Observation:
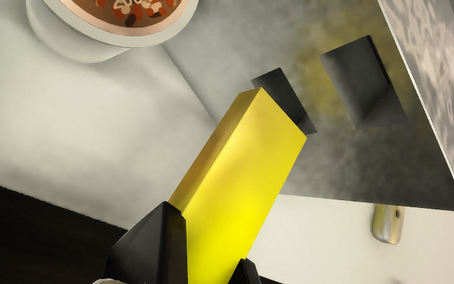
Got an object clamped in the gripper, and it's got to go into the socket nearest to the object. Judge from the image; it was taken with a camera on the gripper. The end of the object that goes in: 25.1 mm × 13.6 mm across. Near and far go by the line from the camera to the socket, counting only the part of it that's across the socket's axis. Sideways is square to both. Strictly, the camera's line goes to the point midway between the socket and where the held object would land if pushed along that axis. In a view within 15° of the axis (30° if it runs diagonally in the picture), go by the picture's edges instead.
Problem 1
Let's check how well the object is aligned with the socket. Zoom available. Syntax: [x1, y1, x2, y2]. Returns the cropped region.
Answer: [120, 4, 400, 284]
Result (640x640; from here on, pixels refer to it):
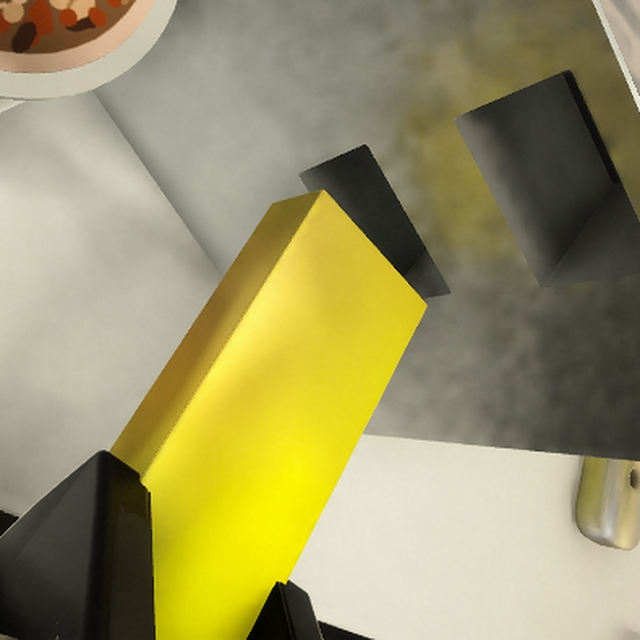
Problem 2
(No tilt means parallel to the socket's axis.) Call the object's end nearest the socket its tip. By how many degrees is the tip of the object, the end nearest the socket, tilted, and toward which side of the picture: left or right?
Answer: 11° to the left
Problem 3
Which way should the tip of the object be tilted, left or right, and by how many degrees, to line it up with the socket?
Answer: Right, 11 degrees
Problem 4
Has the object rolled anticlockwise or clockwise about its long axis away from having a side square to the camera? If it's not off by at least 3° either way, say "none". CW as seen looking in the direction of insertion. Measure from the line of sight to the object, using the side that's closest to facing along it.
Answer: clockwise
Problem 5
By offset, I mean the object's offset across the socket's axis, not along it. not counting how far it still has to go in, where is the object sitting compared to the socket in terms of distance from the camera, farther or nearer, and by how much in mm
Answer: nearer, 4.0 mm
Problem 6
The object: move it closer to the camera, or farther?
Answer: Farther
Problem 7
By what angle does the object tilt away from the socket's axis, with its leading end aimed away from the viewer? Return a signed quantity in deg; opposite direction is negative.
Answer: -8
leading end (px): (351, 250)
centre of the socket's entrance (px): (373, 232)
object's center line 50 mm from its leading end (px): (165, 564)
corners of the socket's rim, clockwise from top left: (295, 170), (366, 144), (454, 297), (378, 305)
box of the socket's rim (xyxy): [295, 144, 454, 305]
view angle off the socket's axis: 50°
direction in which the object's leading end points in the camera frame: [0.50, -0.79, 0.36]
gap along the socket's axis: 8.6 mm
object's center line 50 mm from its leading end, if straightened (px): (108, 510)
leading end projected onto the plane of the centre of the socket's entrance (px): (382, 217)
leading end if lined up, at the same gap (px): (342, 265)
